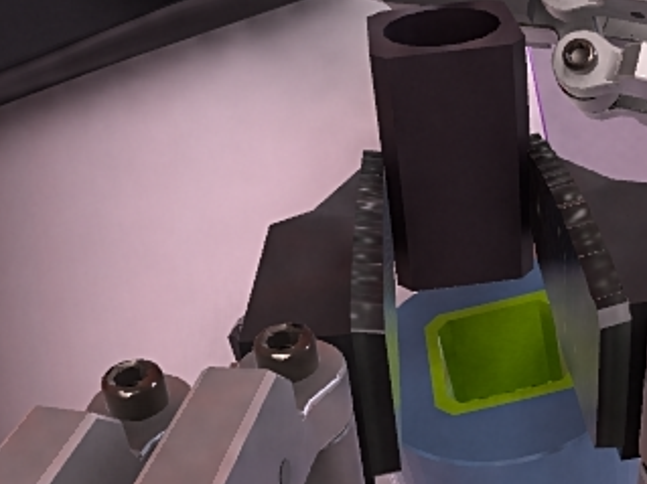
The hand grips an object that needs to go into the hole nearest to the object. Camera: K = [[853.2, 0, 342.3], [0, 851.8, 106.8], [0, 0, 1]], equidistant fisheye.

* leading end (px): (460, 257)
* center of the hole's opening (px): (502, 349)
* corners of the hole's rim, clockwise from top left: (435, 323), (549, 296), (575, 376), (448, 406)
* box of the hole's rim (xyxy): [435, 296, 575, 406]
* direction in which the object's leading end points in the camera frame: [0.13, 0.91, 0.39]
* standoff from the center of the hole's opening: 25.8 mm
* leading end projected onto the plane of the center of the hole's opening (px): (486, 368)
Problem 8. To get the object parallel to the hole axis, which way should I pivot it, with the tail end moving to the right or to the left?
left
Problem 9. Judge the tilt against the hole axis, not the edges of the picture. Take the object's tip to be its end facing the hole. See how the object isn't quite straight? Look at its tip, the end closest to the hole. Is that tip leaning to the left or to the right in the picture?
Left
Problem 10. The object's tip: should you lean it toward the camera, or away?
away
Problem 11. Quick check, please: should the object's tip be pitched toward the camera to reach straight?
No
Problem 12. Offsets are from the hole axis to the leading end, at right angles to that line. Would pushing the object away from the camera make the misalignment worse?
No
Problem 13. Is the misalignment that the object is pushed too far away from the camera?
No
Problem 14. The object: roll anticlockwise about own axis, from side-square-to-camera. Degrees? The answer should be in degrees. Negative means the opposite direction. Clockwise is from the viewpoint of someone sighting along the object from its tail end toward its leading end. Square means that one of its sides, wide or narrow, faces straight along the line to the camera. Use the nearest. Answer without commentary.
+4
